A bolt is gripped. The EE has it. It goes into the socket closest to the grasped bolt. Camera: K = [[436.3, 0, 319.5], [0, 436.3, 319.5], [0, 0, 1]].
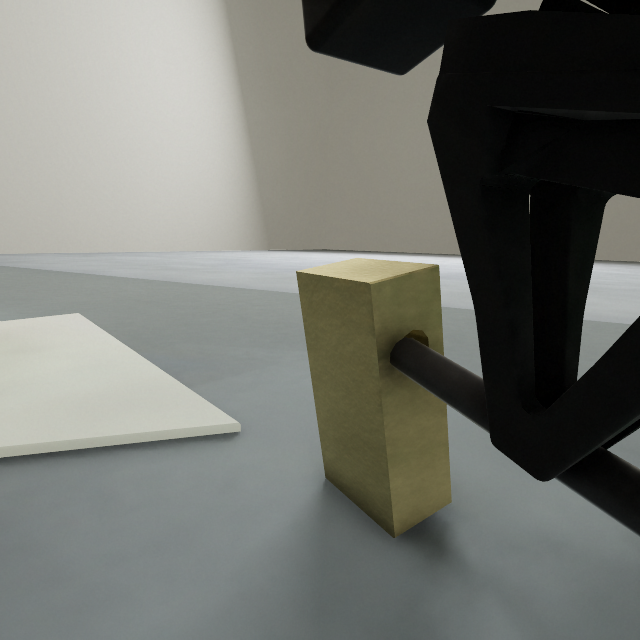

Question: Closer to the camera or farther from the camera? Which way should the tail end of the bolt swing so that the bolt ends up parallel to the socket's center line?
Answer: closer
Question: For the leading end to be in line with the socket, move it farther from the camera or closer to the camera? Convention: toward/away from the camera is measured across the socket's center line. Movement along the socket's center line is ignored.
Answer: farther
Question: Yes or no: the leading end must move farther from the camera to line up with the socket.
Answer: yes
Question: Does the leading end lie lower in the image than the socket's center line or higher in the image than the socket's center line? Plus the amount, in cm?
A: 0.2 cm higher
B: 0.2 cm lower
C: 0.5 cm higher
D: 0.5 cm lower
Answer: B
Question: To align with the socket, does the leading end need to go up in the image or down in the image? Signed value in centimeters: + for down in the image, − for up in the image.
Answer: -0.2
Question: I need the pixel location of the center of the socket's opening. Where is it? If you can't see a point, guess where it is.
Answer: (414, 348)
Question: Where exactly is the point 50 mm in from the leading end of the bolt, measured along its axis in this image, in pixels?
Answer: (549, 444)
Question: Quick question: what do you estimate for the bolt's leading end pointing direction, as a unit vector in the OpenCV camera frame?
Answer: [-0.52, -0.36, 0.78]
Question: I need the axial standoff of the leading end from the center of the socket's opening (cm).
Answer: 0.1 cm
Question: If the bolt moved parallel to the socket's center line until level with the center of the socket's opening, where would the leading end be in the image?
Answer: (400, 351)
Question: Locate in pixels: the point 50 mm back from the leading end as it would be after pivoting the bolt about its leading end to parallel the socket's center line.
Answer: (557, 405)
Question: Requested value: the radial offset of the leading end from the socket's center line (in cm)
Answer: 0.6 cm
